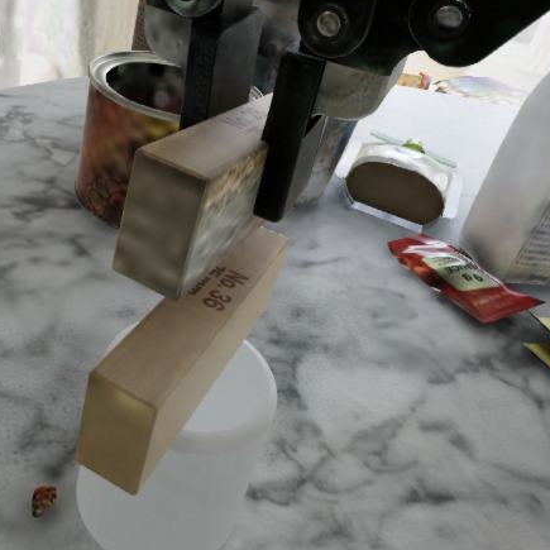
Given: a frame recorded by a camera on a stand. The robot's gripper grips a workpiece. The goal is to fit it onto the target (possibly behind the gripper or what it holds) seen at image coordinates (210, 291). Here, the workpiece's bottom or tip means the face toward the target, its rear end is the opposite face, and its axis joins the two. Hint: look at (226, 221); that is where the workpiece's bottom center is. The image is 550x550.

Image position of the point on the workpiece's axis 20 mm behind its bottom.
(249, 142)

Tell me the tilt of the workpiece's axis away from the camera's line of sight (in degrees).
63.8°

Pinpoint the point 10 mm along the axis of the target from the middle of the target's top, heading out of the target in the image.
(220, 254)

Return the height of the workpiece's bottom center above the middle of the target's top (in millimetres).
12.1 mm

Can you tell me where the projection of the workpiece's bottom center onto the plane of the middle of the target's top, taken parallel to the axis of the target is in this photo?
(214, 263)

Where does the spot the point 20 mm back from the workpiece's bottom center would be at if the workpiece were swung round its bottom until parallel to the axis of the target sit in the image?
(247, 143)

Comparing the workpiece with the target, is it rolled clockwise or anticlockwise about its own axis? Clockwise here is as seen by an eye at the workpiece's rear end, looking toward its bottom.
clockwise

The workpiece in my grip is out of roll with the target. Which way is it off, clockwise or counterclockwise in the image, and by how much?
Clockwise, by 1.6°.

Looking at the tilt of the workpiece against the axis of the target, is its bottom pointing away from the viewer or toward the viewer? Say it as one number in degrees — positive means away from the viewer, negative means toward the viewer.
-2.9

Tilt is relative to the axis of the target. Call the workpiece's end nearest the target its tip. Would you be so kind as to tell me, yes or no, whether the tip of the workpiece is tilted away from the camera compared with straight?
No

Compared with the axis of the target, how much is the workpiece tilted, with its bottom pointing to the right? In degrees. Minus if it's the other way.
-0.8

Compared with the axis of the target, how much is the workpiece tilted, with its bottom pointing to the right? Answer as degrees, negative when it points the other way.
-0.8

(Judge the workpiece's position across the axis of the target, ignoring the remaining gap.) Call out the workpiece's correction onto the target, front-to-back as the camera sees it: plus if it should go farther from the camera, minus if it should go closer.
-11.3 mm
